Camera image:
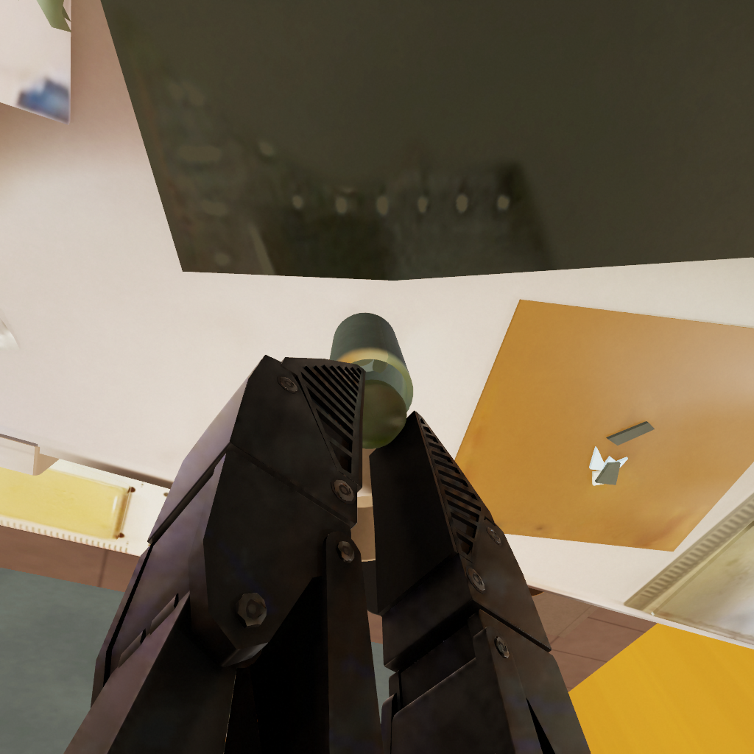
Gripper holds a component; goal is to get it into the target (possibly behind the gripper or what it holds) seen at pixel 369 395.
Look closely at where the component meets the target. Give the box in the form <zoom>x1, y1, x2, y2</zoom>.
<zoom>310, 330, 460, 480</zoom>
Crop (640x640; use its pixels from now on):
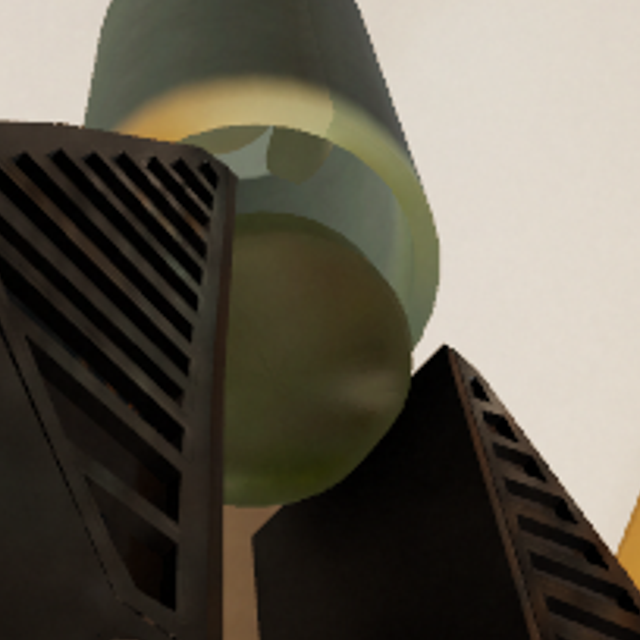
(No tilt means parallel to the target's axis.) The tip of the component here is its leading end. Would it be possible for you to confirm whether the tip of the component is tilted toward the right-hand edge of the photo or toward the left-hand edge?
It is tilted toward the left-hand edge.
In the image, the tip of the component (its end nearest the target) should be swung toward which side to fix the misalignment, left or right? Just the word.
right
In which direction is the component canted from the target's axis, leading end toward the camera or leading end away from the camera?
away
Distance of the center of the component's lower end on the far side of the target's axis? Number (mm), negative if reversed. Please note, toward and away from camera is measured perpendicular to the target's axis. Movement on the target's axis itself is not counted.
0
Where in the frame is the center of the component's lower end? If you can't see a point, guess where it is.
(255, 345)
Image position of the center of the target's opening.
(251, 278)
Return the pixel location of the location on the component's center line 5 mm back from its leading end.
(267, 368)
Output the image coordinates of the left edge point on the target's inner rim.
(84, 292)
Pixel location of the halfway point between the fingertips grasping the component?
(244, 367)
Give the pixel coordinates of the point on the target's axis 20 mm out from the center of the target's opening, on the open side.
(260, 387)
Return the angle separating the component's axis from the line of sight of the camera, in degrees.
26 deg
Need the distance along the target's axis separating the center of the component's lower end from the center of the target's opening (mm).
13 mm
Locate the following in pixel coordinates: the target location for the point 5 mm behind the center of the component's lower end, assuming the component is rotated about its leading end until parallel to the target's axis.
(258, 375)
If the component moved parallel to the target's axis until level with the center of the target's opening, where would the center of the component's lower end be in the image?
(250, 279)
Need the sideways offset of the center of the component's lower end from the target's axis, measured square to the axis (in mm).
0 mm
